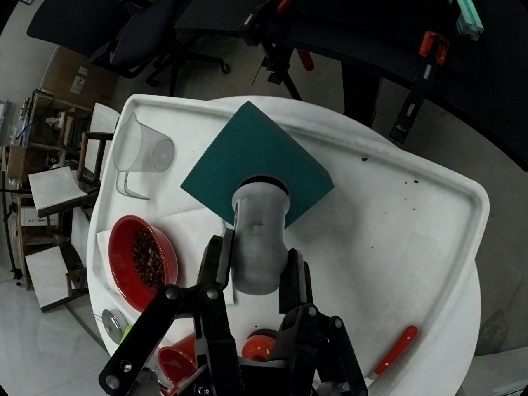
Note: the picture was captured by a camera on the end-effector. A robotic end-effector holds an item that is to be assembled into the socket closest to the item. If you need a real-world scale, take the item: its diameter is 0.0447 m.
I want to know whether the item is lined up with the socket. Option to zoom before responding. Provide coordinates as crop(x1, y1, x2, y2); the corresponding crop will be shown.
crop(160, 130, 370, 340)
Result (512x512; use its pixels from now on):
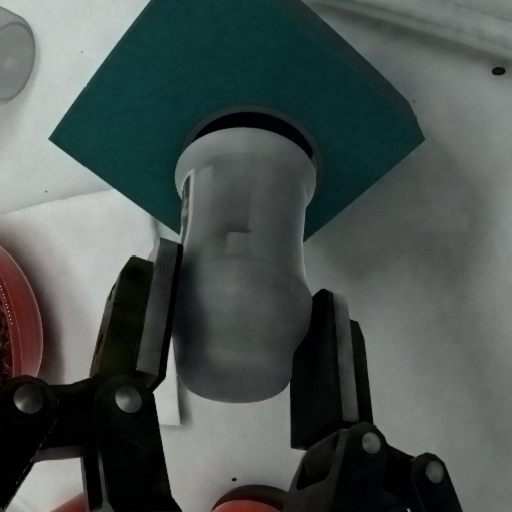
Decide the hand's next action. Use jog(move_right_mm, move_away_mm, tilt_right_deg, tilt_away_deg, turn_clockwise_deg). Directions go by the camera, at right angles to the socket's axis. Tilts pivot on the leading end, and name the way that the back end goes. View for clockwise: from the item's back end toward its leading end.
jog(1.4, 5.9, -4, -13, 0)
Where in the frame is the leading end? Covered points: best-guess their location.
(245, 179)
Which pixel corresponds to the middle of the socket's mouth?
(250, 171)
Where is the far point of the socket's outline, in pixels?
(242, 223)
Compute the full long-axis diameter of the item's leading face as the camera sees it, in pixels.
140 px
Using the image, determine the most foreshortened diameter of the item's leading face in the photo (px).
98 px
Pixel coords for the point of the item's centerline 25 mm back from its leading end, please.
(241, 241)
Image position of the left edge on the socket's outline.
(186, 161)
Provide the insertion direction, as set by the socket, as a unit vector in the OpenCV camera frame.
[0.07, -0.50, 0.86]
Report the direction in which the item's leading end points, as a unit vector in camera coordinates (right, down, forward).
[0.03, -0.70, 0.72]
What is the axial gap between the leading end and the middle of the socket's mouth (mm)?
15.1 mm
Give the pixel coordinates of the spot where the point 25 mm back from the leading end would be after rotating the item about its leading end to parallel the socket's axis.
(237, 226)
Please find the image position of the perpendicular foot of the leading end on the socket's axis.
(247, 195)
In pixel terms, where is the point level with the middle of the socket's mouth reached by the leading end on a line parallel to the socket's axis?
(249, 156)
